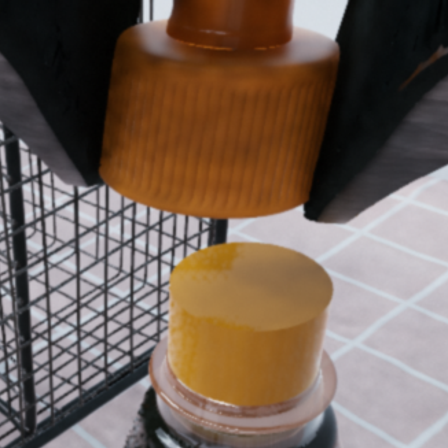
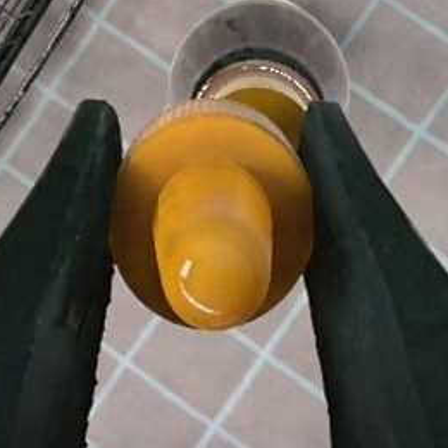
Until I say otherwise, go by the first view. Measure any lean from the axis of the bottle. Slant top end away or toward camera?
toward
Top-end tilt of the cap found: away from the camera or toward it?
The top end is tilted 6.5° away from the camera.
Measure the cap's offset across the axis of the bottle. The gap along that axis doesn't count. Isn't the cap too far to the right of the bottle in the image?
No
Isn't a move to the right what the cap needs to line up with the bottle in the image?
Yes
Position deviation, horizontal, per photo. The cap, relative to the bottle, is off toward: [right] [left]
Left
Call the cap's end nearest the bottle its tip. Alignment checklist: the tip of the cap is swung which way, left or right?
left
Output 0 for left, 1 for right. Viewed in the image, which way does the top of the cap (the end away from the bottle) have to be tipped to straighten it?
0
